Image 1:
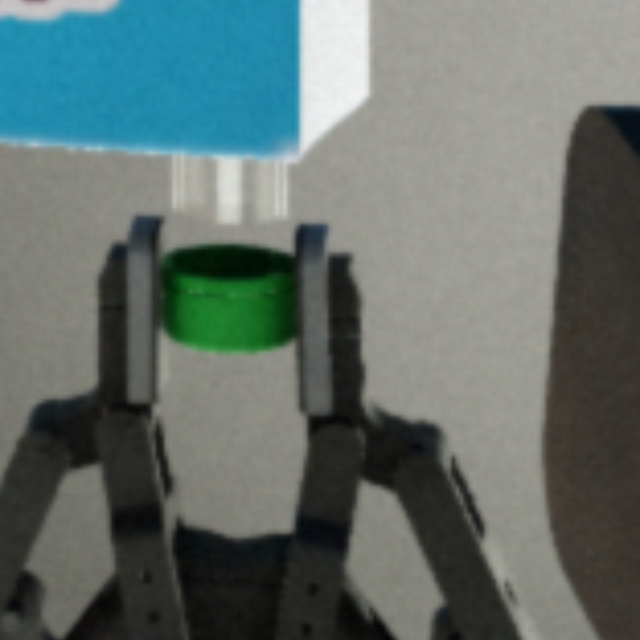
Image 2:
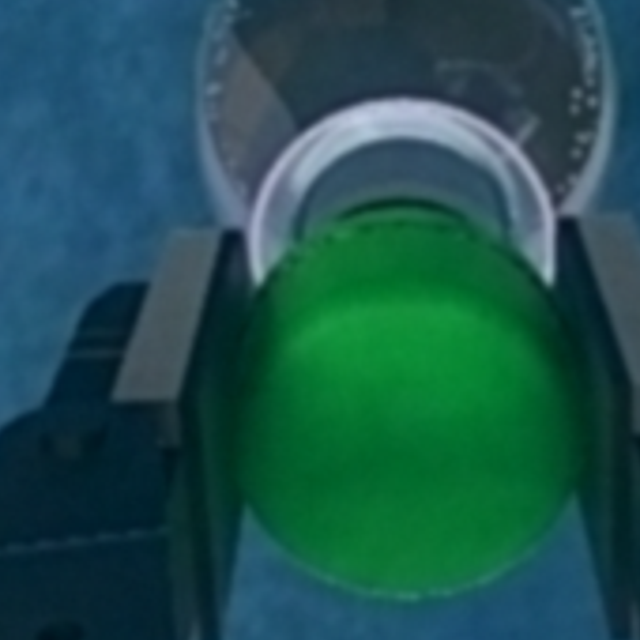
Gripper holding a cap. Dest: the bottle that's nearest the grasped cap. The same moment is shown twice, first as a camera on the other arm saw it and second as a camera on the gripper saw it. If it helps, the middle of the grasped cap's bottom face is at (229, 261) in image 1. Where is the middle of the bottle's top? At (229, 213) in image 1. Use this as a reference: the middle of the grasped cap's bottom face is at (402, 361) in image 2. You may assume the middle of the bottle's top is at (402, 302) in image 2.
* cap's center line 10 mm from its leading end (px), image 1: (230, 305)
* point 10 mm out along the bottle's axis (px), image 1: (229, 258)
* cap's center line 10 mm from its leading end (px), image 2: (405, 413)
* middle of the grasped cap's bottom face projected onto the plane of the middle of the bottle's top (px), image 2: (402, 318)
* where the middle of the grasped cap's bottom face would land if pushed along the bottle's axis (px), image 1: (229, 212)

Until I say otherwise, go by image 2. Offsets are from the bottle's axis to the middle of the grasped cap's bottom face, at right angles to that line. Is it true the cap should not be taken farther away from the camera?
Yes

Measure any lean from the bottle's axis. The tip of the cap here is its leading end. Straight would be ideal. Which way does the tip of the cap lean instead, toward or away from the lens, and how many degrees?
Toward the lens, 4°

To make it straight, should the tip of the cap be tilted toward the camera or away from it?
The tip should be tilted 4° away from the camera.

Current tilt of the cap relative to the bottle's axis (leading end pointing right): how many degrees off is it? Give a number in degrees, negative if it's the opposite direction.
-1
